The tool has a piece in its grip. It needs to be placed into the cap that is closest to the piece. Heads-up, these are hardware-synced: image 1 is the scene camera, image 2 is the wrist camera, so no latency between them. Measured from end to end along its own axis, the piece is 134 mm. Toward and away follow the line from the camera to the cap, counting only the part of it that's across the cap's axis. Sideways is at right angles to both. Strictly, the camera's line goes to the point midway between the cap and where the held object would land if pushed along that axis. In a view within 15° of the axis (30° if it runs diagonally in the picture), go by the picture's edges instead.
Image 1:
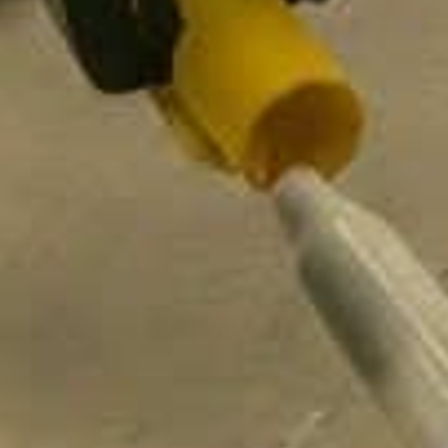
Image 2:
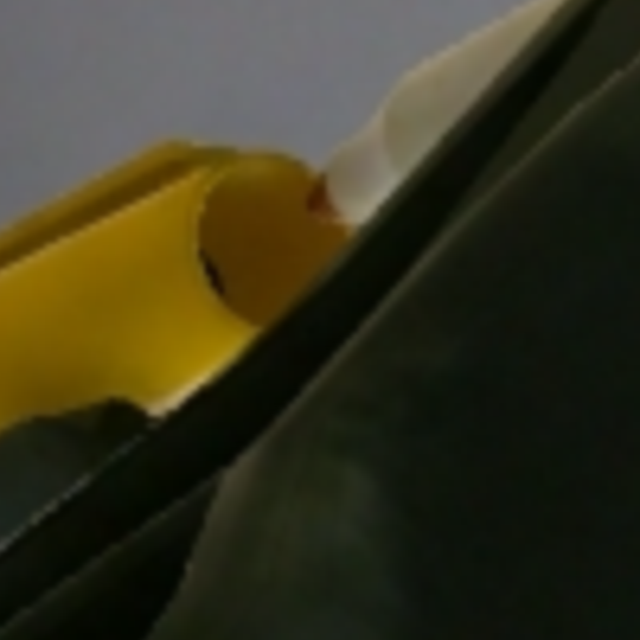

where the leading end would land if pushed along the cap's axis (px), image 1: x=267, y=152
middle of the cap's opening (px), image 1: x=303, y=138
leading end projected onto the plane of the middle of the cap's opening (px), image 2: x=305, y=210
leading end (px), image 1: x=271, y=158
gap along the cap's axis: 1 mm
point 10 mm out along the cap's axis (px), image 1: x=359, y=212
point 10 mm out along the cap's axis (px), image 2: x=373, y=197
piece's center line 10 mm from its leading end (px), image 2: x=414, y=155
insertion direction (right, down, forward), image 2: [-0.58, 0.34, 0.74]

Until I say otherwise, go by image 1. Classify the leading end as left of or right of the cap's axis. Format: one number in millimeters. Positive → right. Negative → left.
-3

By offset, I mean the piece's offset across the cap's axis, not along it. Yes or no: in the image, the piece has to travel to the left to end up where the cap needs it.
No
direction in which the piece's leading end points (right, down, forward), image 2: [-0.58, 0.34, 0.74]
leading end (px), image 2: x=313, y=206
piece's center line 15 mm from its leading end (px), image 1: x=356, y=275
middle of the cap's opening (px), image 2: x=274, y=246
